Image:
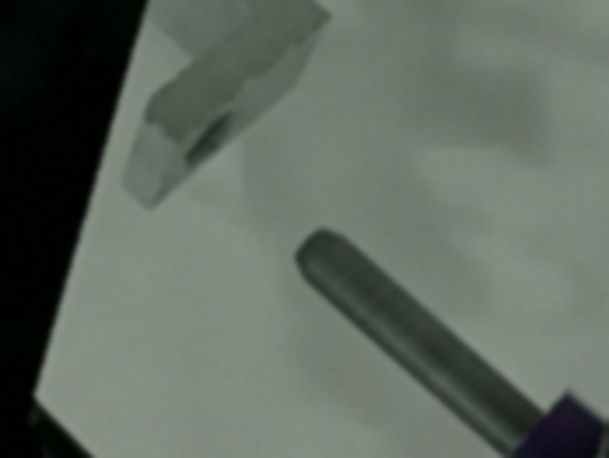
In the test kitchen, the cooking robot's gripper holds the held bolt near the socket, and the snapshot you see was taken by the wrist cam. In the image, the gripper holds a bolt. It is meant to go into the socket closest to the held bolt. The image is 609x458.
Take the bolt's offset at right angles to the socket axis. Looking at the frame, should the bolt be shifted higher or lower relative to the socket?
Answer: Higher
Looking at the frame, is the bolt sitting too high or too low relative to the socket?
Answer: Too low
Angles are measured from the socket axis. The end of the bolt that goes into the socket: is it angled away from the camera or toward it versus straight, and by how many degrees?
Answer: Away from the camera, 5°
